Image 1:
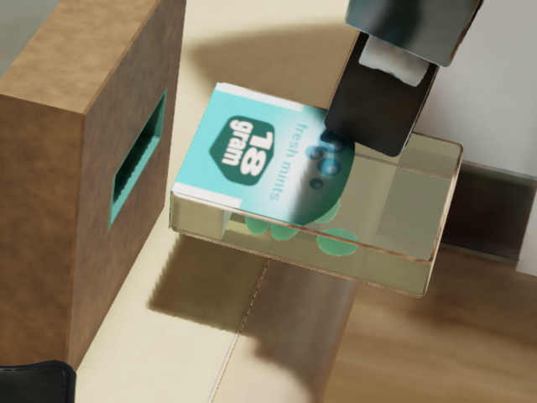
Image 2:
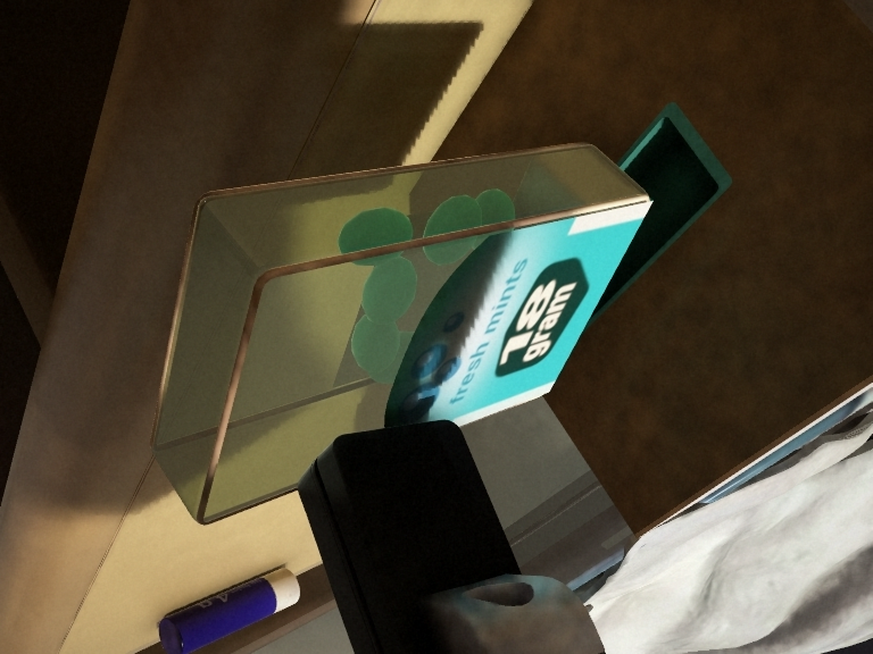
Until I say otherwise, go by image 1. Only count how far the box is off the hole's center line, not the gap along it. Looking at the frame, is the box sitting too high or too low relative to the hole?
Too high

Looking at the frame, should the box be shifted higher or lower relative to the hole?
Lower

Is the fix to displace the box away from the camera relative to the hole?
Yes
